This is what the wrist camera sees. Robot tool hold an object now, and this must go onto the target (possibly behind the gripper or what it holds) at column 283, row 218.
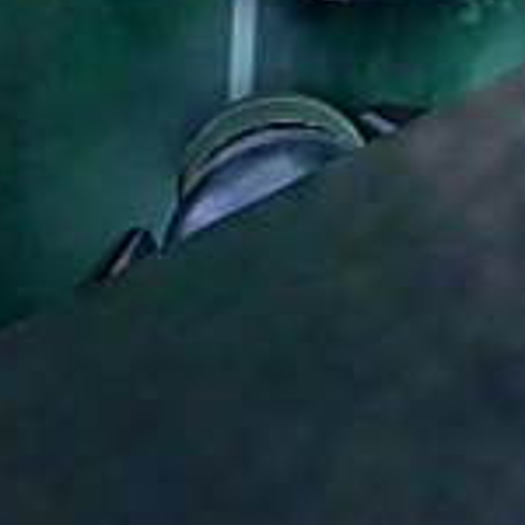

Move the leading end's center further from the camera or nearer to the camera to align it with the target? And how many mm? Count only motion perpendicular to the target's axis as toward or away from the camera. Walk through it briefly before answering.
Leading end at (292, 247), target at (283, 218)
Gap along the axis ≈ 18.0 mm
Pushed straight on, it lands at (286, 222)
Its miss has a component of 4.3 px further from the camera
Scale that way ≈ 3.35 px/mm
Offset = 4.3 / 3.35 = 1.3 mm
So: nearer, 1.3 mm

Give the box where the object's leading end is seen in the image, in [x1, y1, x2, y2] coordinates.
[170, 128, 411, 362]

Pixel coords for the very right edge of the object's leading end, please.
(410, 222)

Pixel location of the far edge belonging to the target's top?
(303, 311)

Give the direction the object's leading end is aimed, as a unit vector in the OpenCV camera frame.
[-0.06, -0.13, 0.99]

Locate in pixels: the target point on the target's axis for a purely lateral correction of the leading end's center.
(289, 243)
